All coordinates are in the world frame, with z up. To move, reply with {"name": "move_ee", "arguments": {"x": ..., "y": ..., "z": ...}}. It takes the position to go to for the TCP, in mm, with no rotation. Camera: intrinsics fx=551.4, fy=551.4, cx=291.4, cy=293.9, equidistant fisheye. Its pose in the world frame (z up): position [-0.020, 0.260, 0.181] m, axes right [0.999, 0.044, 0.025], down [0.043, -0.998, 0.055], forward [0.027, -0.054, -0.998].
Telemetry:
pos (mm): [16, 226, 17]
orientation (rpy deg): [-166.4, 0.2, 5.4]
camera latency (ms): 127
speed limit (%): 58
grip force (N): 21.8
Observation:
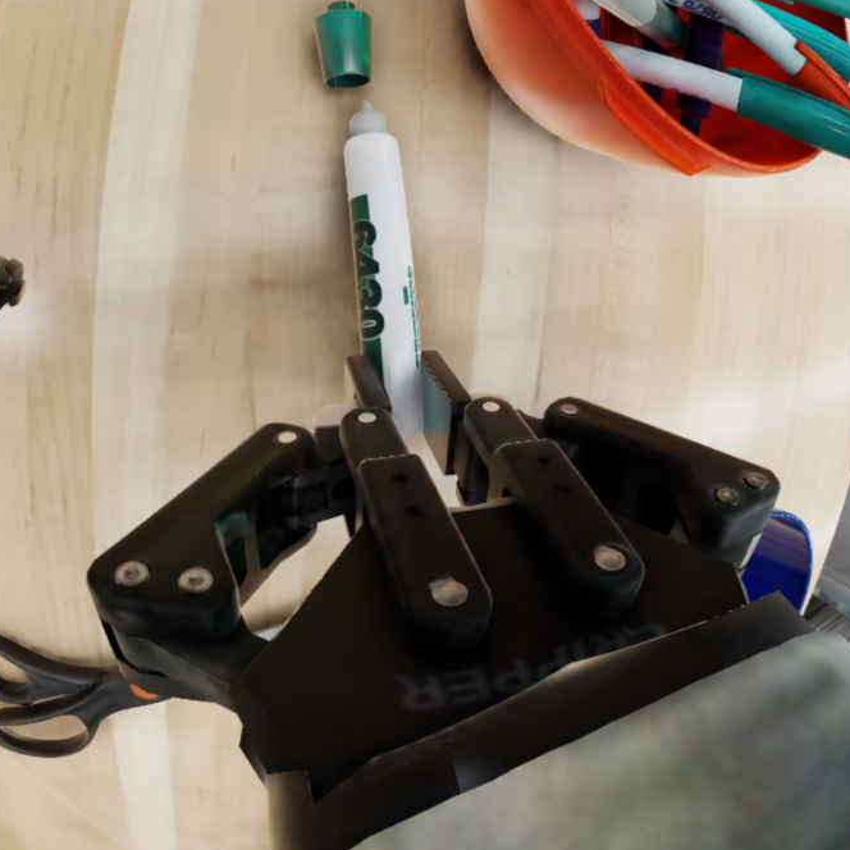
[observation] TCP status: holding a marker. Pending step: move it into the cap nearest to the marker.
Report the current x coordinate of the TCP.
16 mm
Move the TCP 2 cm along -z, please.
{"name": "move_ee", "arguments": {"x": 16, "y": 226, "z": -3}}
